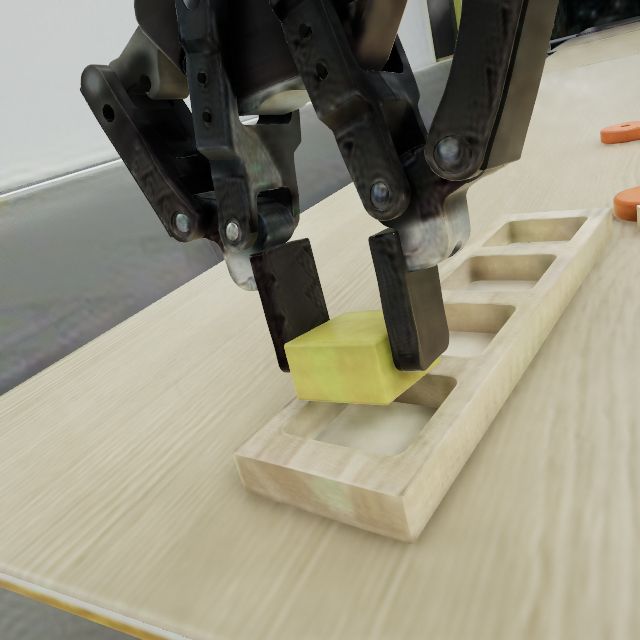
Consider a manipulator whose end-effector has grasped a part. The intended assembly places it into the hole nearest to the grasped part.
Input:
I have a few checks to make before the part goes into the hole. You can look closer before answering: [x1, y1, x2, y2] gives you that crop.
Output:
[220, 240, 560, 580]
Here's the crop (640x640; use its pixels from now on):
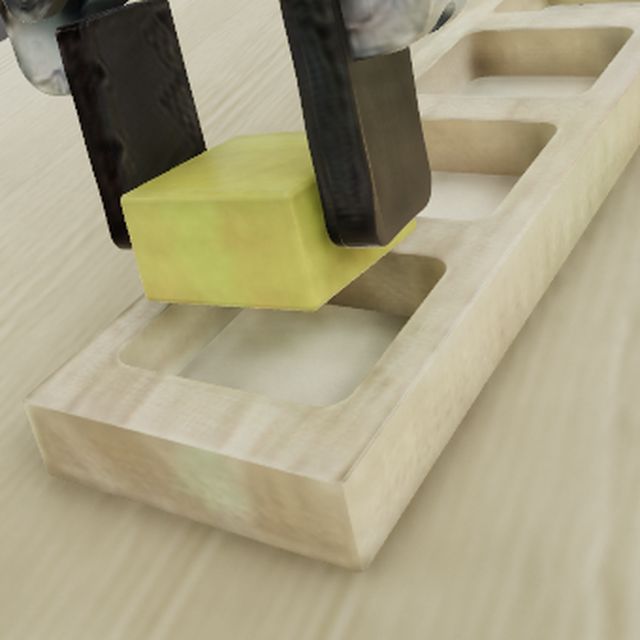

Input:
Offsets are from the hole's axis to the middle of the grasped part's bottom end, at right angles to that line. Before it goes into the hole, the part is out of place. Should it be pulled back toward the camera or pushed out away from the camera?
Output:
Pulled back

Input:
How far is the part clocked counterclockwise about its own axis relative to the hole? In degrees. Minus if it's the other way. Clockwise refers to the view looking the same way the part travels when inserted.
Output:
0

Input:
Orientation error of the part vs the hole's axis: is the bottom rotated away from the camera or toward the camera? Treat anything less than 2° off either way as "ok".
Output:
Toward

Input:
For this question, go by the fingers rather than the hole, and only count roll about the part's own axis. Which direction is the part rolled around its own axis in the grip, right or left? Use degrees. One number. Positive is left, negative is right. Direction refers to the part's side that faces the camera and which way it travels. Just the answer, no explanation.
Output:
+5

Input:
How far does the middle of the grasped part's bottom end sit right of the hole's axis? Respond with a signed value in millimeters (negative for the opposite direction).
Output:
+1.4

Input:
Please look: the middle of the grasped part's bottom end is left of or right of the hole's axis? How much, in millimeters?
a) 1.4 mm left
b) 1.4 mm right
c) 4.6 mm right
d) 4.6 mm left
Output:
b
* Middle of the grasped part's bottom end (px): (283, 266)
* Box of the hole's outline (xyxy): [106, 235, 459, 410]
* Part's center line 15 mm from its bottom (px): (261, 174)
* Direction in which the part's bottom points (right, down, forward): [0.24, 0.95, 0.21]
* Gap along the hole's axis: 5.1 mm
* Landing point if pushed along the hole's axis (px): (289, 295)
